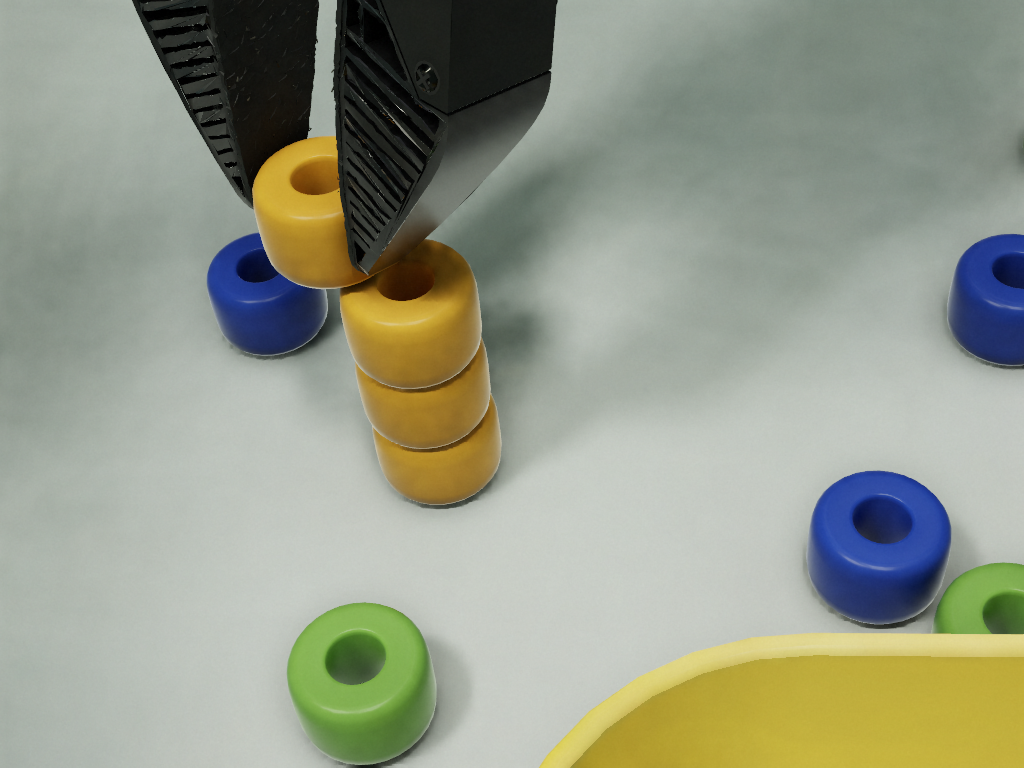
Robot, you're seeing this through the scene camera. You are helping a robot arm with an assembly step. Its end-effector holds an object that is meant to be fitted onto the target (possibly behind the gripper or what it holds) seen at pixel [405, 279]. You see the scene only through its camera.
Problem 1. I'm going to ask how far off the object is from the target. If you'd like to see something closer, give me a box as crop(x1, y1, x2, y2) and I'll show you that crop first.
crop(130, 0, 590, 460)
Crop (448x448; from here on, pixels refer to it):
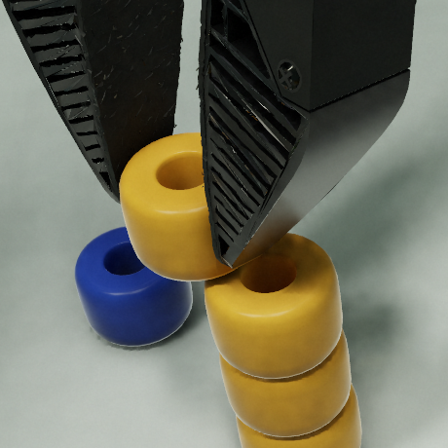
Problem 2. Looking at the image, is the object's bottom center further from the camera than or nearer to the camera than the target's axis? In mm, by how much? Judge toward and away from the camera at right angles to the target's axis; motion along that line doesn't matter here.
Further, 11.9 mm
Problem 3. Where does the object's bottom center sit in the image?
(200, 241)
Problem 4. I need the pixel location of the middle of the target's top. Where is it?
(268, 271)
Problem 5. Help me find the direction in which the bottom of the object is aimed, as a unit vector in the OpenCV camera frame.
[0.07, 0.68, 0.73]
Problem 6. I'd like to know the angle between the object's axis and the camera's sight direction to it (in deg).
49°
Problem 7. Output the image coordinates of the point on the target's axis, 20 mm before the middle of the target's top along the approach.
(254, 197)
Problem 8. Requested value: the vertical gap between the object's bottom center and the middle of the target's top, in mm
1.1 mm
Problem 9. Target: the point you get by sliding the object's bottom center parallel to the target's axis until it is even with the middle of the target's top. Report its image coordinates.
(201, 245)
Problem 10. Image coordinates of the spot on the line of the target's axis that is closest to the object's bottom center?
(267, 268)
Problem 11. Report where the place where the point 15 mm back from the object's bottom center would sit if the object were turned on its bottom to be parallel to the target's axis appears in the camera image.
(188, 186)
